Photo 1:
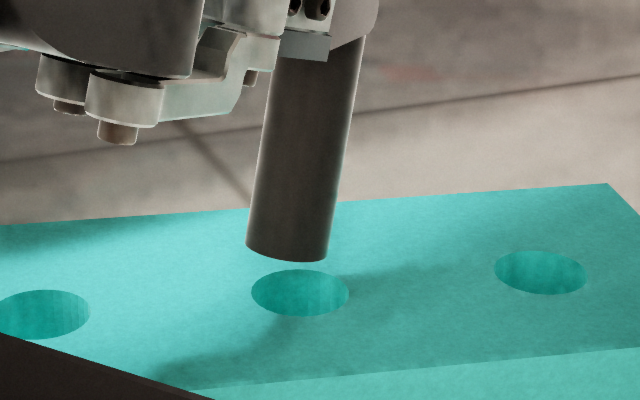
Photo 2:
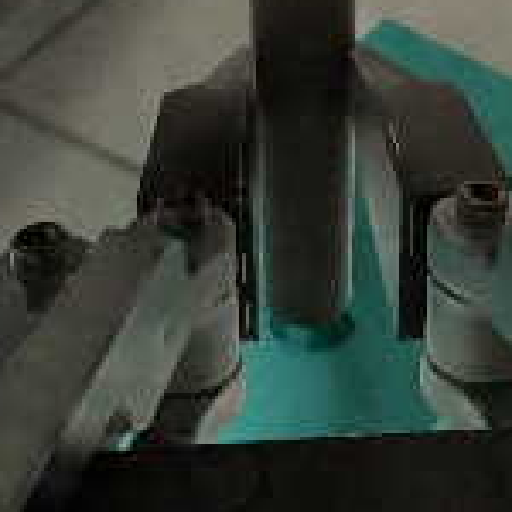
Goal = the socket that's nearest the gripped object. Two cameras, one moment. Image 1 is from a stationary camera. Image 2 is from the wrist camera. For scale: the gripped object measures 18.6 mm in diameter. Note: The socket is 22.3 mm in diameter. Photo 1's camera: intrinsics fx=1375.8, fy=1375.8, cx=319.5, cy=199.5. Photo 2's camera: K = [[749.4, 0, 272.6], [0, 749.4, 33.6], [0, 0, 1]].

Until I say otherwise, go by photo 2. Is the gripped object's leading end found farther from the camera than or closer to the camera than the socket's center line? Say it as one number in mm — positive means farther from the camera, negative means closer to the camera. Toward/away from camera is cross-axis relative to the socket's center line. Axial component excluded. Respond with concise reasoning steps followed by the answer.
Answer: Photo 2: leading end at (306, 293), socket at (310, 304)
Photo 1: leading end at (285, 248), socket at (300, 292)
Let g be the gap along the axis, d the offset away from photo 2's camera, and s the offset to the right in photo 2
s ≈ -1.0 mm
In photo 2 it looks 2.4 mm out along the axis: 0.49 g + 0.87 d = 2.4
In photo 1 it looks 9.5 mm out along the axis: 0.88 g + 0.39 d - 0.29 s = 9.5
Solving: g = 12.3 mm, d = -4.2 mm
Answer: -4.2

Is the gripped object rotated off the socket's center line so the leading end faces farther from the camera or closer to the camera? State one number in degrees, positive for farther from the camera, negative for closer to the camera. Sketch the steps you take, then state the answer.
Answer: Leading end at (306, 293)
50 mm back along its center line: (303, 94)
If it were straight, that would be at (302, 136)
The difference has a component of 46.4 px farther from the camera
At about 4.15 px/mm, that's 46.4 / 4.15 = 11.2 mm
Its top leans asin(11.2 / 50) = 13° that way, so its leading end points closer to the camera
Answer: -13
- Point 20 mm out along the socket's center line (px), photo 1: (301, 213)
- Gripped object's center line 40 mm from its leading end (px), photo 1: (315, 73)
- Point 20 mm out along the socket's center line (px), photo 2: (310, 255)
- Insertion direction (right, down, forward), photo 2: [0.04, 0.76, 0.65]
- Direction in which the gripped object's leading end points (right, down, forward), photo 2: [0.03, 0.89, 0.46]
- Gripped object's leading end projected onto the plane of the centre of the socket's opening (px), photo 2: (307, 322)
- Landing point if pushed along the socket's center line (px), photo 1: (284, 297)
